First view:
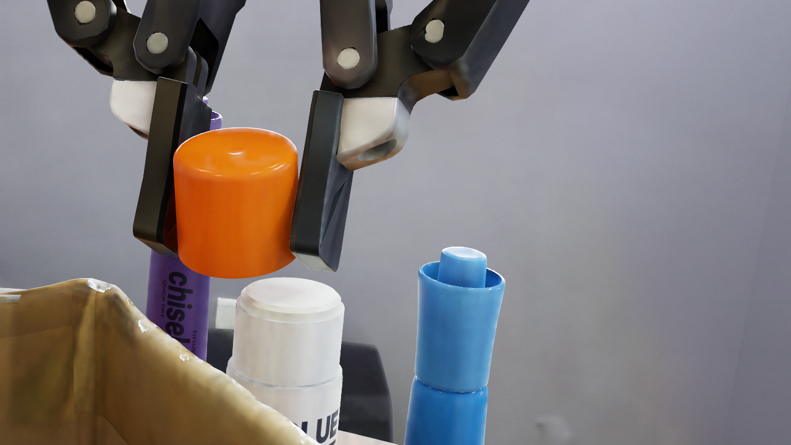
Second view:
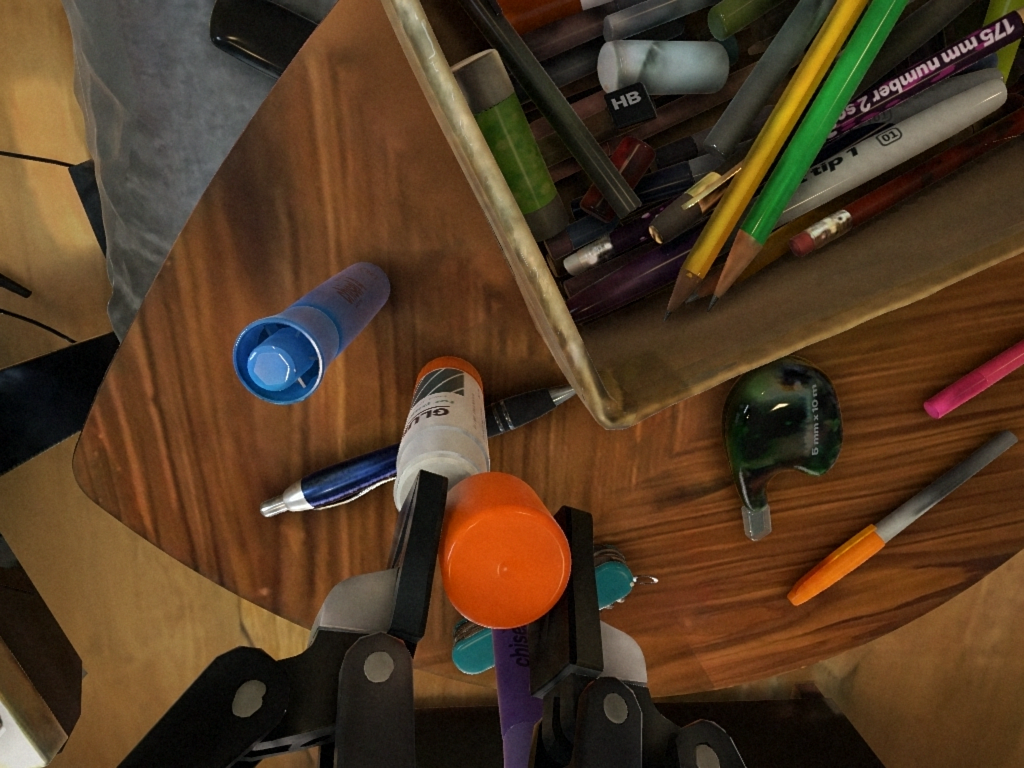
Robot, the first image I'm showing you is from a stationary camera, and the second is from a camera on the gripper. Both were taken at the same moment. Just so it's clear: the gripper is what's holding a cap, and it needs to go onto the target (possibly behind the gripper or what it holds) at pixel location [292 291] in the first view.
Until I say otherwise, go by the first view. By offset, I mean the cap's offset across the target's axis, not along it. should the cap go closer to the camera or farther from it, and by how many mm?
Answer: closer to the camera, 2.2 mm
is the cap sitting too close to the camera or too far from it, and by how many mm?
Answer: too far from the camera, 2.2 mm
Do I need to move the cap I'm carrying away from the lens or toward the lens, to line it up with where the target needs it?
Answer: I need to move it toward the lens.
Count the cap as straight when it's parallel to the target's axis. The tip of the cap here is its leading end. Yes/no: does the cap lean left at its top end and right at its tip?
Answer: yes
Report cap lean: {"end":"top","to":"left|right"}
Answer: {"end":"top","to":"left"}
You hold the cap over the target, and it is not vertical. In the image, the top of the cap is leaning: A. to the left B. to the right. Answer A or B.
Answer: A
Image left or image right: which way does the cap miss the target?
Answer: Image left
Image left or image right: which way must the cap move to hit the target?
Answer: Image right
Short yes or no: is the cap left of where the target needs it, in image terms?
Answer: Yes
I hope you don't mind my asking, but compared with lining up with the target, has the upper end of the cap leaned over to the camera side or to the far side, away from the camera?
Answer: Camera side
